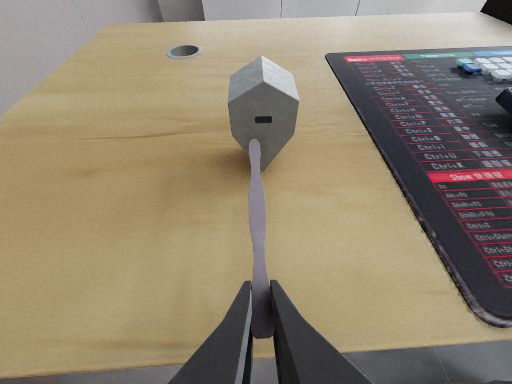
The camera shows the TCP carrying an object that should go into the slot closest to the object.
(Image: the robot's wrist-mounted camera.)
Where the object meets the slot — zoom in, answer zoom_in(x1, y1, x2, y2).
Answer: zoom_in(210, 90, 310, 190)
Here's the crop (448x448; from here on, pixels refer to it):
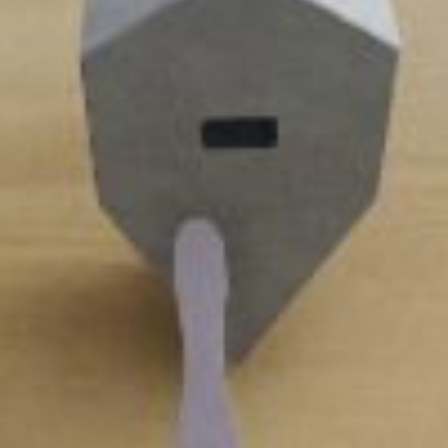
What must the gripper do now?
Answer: Shift the object 7.7 mm right and 4.0 mm to the near side. Then guide it straight in.
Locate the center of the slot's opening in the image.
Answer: [239, 133]
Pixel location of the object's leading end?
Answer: [196, 219]
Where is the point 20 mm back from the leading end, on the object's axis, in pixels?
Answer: [201, 307]
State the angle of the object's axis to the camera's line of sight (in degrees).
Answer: 39.5
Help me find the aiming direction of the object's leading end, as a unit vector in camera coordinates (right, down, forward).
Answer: [-0.04, -0.80, 0.60]
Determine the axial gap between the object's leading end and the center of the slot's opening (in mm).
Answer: 16.6
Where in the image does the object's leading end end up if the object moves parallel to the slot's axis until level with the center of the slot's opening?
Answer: [195, 156]
